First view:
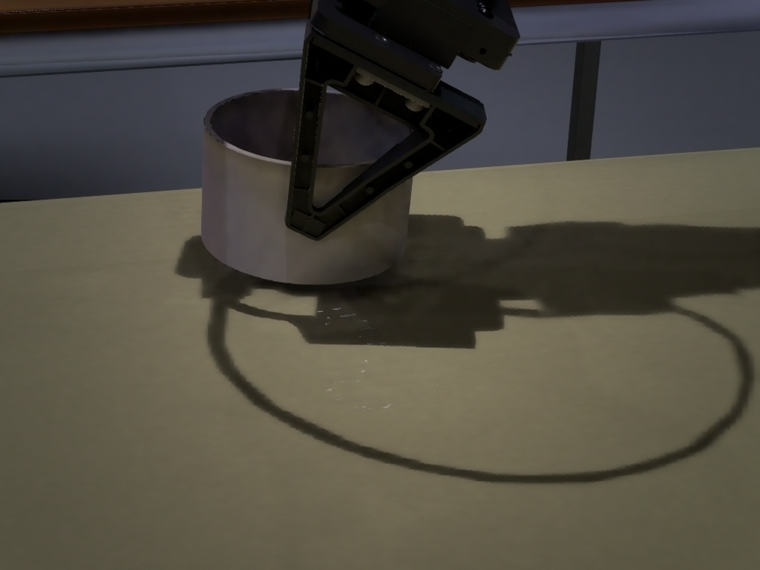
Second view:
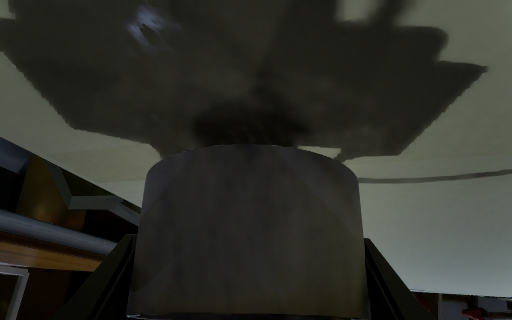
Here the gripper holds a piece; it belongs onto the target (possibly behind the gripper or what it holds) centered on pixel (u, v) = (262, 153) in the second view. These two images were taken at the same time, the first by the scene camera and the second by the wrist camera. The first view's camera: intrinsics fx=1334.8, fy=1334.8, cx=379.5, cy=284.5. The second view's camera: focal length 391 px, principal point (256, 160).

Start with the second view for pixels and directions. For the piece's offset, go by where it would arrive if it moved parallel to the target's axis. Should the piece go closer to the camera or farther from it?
Farther

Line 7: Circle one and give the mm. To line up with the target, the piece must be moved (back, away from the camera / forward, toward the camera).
Back, away from the camera, 6 mm

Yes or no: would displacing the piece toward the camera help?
No

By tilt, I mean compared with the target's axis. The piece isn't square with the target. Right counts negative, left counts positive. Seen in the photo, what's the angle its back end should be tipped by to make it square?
3°

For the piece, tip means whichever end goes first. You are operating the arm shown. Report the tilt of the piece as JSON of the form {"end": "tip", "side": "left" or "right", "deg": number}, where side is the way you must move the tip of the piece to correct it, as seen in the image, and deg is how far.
{"end": "tip", "side": "right", "deg": 3}

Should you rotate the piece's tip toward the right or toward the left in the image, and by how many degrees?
Toward the right, 3°

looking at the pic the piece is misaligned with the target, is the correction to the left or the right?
to the right

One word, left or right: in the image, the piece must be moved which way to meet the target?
right

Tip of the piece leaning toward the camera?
No

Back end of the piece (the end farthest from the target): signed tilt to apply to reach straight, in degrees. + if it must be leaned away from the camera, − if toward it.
3°

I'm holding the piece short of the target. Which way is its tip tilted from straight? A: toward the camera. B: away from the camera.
B
